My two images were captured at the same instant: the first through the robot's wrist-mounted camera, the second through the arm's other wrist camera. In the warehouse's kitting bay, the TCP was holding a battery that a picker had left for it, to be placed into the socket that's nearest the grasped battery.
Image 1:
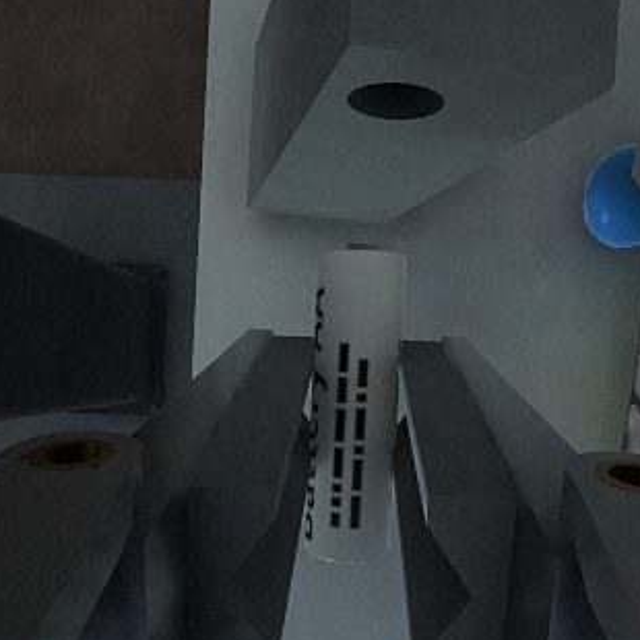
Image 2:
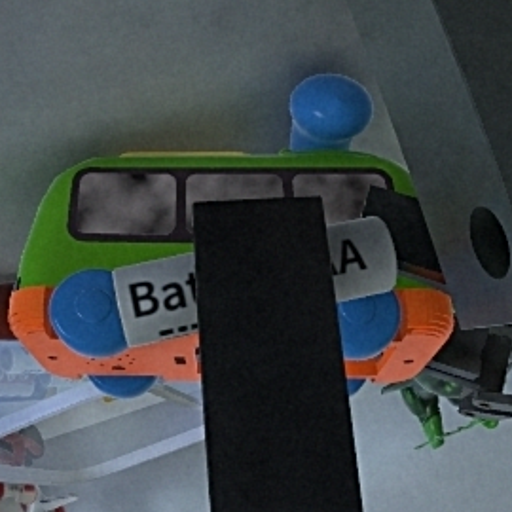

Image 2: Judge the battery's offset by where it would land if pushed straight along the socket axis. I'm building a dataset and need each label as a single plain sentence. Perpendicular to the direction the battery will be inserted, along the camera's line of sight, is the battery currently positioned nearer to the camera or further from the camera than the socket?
It is positioned nearer to the camera.

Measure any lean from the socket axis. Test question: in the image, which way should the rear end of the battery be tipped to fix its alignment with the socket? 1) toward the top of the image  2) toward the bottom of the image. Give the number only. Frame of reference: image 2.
2

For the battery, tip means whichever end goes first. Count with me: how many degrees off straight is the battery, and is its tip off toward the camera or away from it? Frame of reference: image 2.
1.6 degrees, toward the camera.

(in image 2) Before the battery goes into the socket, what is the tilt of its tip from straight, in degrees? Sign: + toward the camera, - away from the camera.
+1.6°

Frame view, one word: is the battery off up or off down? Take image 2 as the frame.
up
